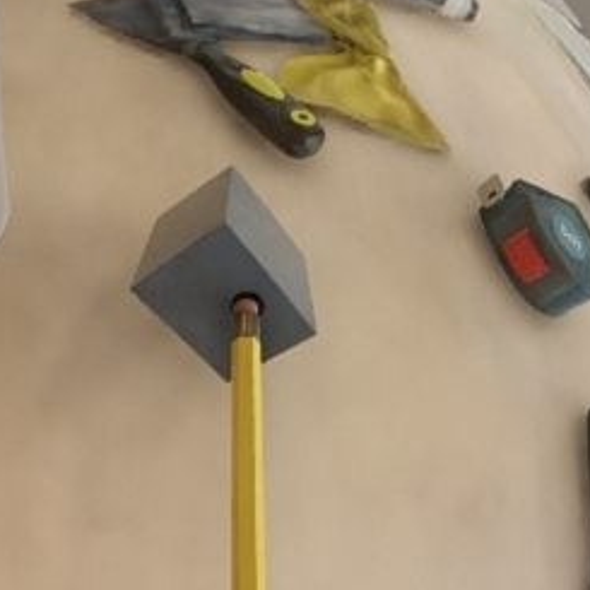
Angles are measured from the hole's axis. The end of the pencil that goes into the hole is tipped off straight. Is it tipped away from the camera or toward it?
toward
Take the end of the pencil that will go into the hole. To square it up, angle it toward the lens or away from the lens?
Away from the lens
